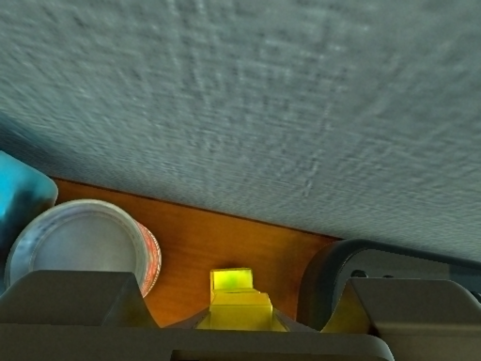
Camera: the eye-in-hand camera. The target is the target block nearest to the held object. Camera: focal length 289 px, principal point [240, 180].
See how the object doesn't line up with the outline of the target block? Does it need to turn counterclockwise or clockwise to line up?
counterclockwise
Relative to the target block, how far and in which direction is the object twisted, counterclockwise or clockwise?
It's twisted 2° clockwise.
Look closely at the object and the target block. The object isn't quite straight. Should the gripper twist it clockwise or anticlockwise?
anticlockwise
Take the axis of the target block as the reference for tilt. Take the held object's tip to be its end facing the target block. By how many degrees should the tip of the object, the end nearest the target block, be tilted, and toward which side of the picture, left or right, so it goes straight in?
10° to the left
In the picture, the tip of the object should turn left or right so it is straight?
left
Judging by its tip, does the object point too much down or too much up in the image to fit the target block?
up
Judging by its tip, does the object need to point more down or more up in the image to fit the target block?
down
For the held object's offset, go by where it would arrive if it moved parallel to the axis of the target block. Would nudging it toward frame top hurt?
Yes
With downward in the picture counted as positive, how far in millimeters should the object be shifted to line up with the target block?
+2.3 mm
